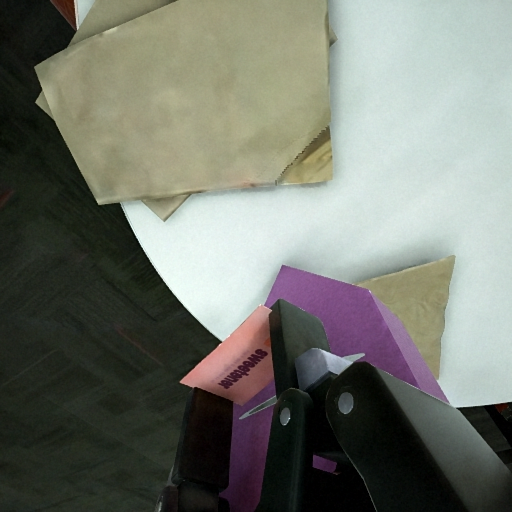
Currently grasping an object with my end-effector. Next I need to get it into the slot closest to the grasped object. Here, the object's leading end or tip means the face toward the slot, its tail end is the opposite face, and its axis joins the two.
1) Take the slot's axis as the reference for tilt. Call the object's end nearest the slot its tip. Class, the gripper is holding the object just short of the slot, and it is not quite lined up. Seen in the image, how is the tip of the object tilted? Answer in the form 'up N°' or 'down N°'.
up 9°
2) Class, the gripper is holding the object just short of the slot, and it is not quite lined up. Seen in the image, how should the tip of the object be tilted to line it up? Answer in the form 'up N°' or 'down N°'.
down 9°
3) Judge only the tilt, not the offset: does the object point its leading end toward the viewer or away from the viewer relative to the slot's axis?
toward
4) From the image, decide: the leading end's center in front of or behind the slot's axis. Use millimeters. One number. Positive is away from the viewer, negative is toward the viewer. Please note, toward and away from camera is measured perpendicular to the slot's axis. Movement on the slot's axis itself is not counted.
-4.5
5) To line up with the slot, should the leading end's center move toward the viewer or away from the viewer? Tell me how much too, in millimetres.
4.5 mm away
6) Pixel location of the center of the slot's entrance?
[293, 390]
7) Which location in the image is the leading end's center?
[278, 376]
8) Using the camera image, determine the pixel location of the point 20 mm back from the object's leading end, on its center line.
[241, 360]
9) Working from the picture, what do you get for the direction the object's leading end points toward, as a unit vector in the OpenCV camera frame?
[0.82, 0.48, 0.31]
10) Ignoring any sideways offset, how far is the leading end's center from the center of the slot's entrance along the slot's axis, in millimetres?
15.0 mm
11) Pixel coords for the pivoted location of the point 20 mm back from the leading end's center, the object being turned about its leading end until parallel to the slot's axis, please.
[246, 354]
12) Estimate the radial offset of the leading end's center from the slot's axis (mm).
4.7
